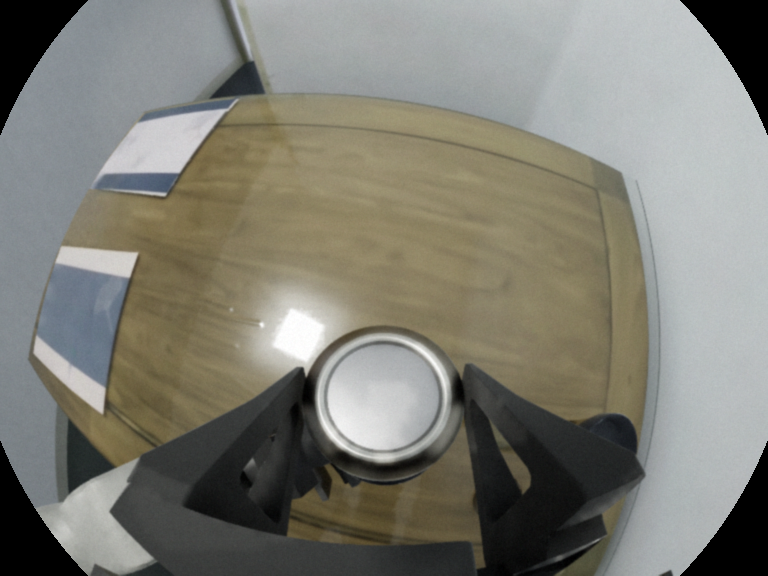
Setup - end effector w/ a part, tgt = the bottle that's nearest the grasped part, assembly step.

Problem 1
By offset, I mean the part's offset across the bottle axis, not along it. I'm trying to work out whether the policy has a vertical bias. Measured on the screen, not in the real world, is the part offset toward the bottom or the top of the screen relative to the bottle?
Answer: Top

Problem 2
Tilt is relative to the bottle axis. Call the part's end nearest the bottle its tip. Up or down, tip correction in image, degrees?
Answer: Up 17°

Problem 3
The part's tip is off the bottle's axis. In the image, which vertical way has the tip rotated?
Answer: Down
